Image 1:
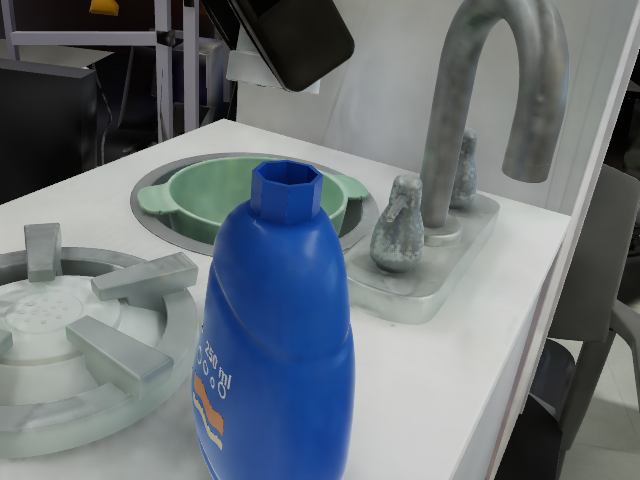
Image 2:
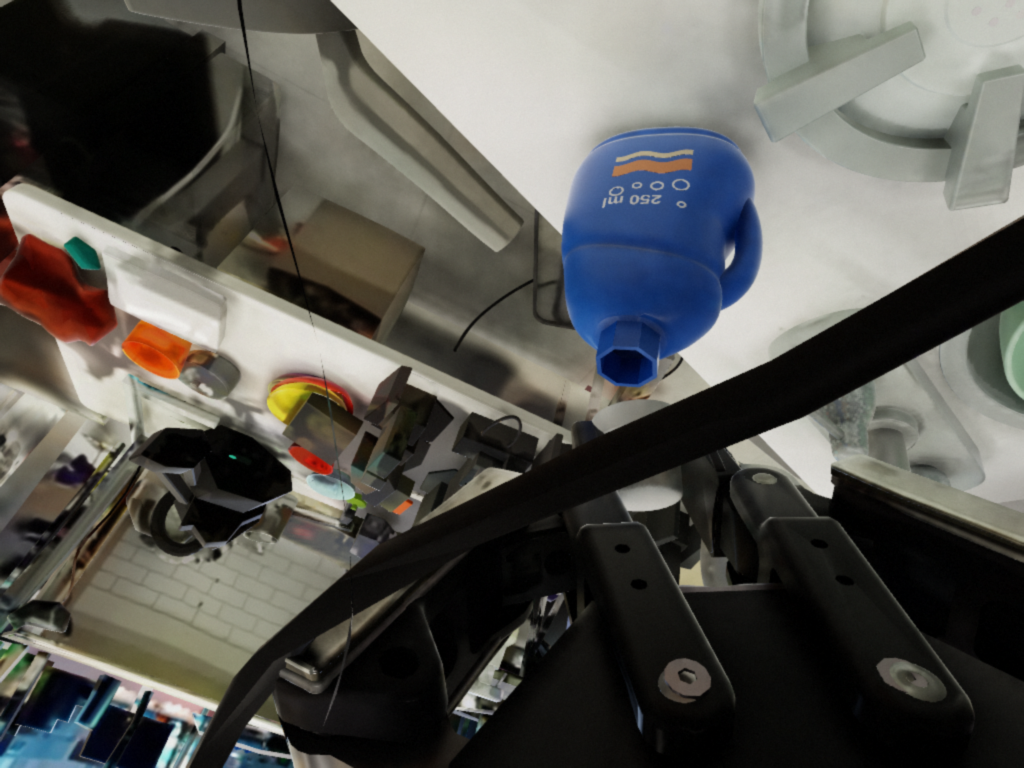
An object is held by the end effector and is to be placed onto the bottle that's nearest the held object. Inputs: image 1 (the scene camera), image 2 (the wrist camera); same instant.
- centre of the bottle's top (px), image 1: (287, 172)
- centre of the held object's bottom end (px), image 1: (272, 87)
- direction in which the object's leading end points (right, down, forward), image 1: [-0.15, 0.97, 0.21]
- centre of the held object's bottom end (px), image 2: (636, 419)
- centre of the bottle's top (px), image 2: (626, 367)
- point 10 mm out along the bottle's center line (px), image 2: (622, 392)
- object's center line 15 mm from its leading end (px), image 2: (642, 469)
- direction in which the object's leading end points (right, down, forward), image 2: [-0.01, -0.86, 0.52]
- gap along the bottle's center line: 0.023 m
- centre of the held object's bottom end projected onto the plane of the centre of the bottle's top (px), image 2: (644, 359)
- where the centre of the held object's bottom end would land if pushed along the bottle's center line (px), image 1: (267, 166)
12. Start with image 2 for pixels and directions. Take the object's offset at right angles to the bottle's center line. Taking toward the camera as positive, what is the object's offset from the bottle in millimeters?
5 mm
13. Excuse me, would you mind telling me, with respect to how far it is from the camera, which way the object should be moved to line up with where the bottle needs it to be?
Farther from the camera
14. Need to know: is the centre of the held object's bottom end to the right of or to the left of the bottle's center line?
right
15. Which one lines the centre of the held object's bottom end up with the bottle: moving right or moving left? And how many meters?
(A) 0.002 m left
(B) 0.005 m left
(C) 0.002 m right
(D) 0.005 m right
B
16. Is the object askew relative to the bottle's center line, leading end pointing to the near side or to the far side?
near side
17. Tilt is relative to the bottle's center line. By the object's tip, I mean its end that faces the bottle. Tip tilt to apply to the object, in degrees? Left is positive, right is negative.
-14°
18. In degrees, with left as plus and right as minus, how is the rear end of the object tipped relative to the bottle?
-14°
